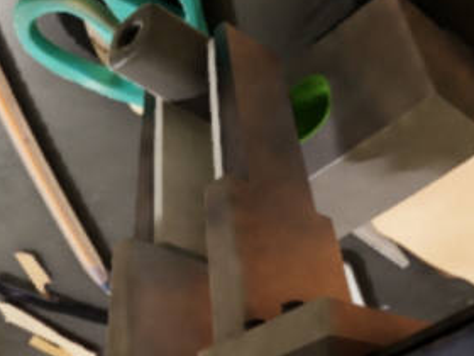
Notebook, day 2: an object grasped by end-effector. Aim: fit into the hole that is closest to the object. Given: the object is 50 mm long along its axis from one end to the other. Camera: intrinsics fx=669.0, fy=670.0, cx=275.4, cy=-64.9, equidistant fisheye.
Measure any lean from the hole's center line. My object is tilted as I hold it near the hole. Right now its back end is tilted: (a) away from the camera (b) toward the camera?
b
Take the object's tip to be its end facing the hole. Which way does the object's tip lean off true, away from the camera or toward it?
Away
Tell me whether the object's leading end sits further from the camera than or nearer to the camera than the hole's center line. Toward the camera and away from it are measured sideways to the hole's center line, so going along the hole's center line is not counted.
Further
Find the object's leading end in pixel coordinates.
(267, 114)
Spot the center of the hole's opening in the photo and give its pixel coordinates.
(299, 111)
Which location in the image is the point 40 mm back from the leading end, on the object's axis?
(157, 49)
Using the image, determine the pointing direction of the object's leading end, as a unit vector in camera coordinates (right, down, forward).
[0.67, 0.54, 0.51]
